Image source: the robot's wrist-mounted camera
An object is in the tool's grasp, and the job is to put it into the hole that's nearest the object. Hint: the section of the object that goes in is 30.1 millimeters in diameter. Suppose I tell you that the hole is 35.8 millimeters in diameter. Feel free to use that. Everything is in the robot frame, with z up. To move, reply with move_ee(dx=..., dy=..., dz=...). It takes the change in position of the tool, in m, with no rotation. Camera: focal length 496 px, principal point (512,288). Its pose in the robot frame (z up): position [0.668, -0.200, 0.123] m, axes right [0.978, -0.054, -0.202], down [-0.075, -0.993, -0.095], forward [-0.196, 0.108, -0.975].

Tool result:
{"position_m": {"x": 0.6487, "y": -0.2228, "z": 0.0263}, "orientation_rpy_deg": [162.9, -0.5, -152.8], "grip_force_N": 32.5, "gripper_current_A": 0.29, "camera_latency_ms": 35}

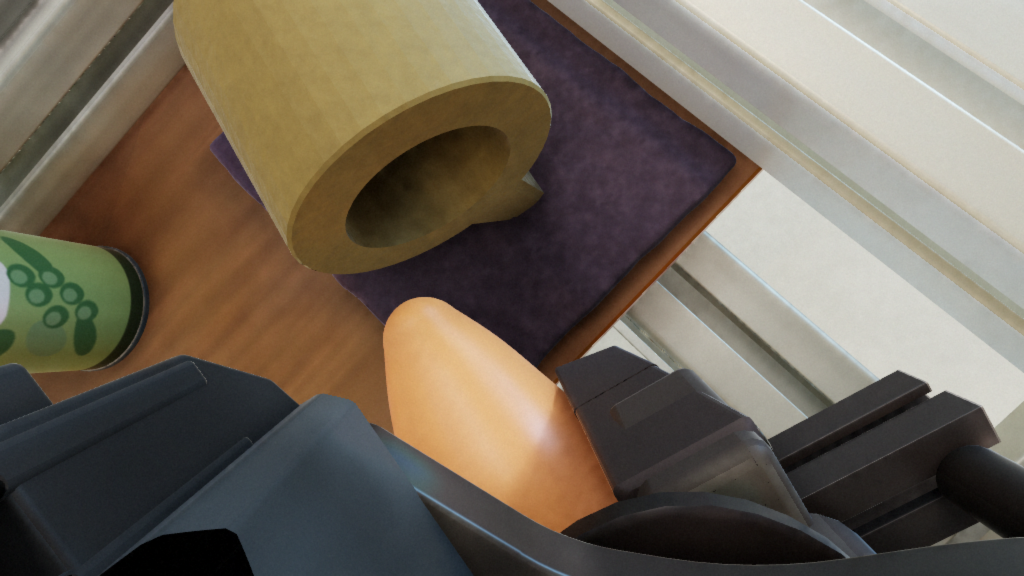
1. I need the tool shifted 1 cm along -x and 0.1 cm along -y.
move_ee(dx=-0.0100, dy=-0.0010, dz=0.0000)
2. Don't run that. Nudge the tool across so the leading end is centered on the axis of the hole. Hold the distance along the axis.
move_ee(dx=0.0127, dy=0.0073, dz=-0.0046)
